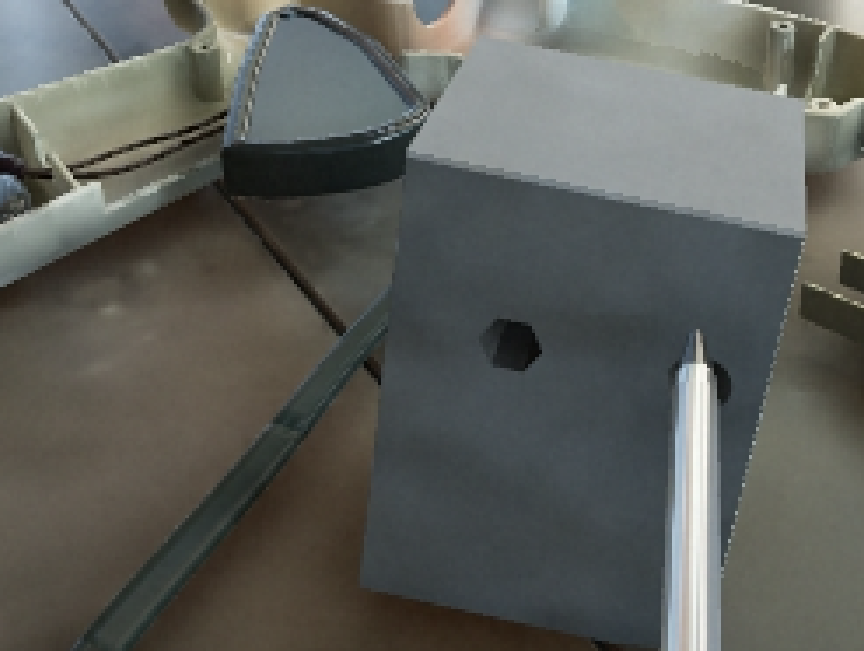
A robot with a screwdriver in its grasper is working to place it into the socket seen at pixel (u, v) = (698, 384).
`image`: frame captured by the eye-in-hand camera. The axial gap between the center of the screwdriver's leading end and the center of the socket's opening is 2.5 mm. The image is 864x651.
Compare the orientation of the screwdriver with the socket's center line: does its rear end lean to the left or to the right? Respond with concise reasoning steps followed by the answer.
Leading end at (695, 333)
30 mm back along its center line: (693, 577)
If it were straight, that would be at (667, 570)
The difference has a component of 26.8 px to the right
At about 13.23 px/mm, that's 26.8 / 13.23 = 2.0 mm
Its rear end leans asin(2.0 / 30) = 4° that way, so its leading end points to the left
So: right
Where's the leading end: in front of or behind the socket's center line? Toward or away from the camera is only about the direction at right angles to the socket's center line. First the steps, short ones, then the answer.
Leading end at (695, 333), socket at (698, 384)
Gap along the axis ≈ 2.5 mm
Pushed straight in, it lands at (697, 318)
Its miss has a component of 65.7 px toward the viewer
Scale that way ≈ 8.26 px/mm
Offset = 65.7 / 8.26 = 8.0 mm
So: in front
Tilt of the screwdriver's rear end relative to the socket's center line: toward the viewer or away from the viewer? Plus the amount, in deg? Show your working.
If it were straight, the screwdriver would be seen about 36° from end-on
It's seen about 37° from end-on
Its rear end leans 37 - 36 = 1° away from the viewer, so its leading end points toward the viewer
So: 1 degree away
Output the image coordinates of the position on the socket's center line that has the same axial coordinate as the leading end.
(696, 400)
